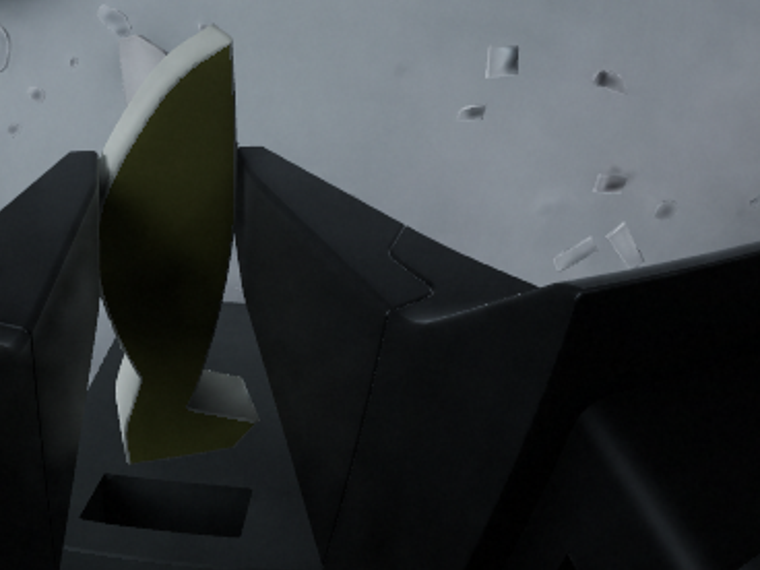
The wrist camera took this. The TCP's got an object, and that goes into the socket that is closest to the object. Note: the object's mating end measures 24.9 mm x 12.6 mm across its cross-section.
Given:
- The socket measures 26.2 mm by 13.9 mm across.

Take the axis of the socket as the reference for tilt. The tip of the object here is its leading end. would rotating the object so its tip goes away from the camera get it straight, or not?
no

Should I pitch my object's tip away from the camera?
No.

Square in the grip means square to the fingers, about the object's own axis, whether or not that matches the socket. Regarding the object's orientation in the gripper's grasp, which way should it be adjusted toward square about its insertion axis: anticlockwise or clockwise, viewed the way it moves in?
Clockwise

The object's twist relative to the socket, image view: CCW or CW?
CCW

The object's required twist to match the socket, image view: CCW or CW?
CW
